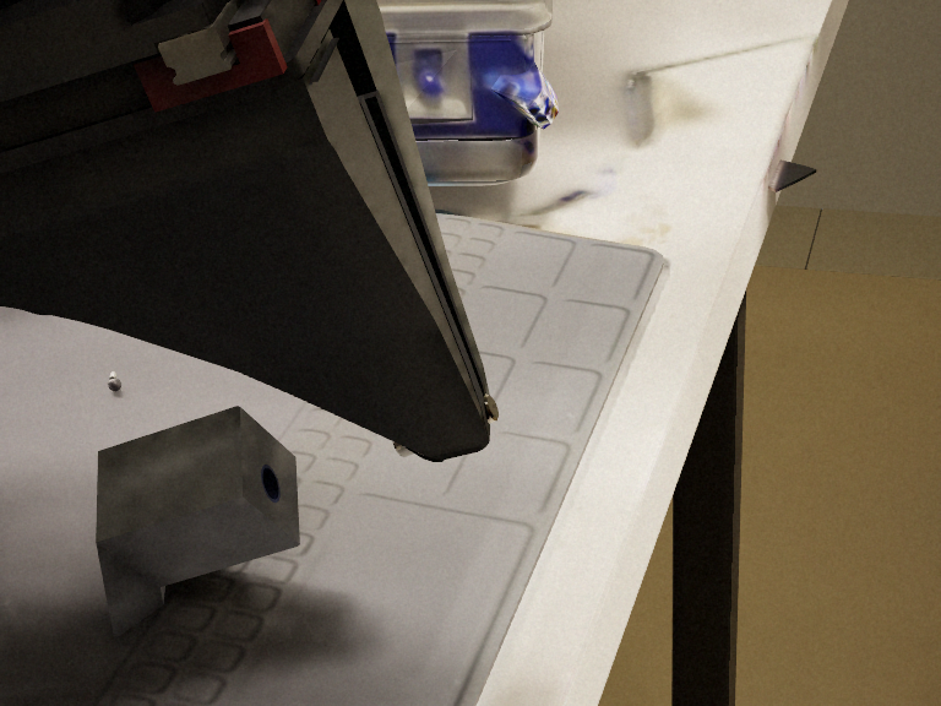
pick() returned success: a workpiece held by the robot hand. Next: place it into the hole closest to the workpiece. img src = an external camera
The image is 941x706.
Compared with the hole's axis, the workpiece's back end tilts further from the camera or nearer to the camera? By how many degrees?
2° nearer
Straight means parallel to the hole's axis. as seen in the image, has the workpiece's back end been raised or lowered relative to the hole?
it's been raised.
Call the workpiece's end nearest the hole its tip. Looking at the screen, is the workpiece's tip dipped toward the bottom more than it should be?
Yes
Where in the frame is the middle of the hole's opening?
(270, 483)
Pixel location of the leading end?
(398, 444)
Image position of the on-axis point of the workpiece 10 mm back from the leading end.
(446, 425)
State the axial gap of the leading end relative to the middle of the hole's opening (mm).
26.2
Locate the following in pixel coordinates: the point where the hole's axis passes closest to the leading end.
(398, 444)
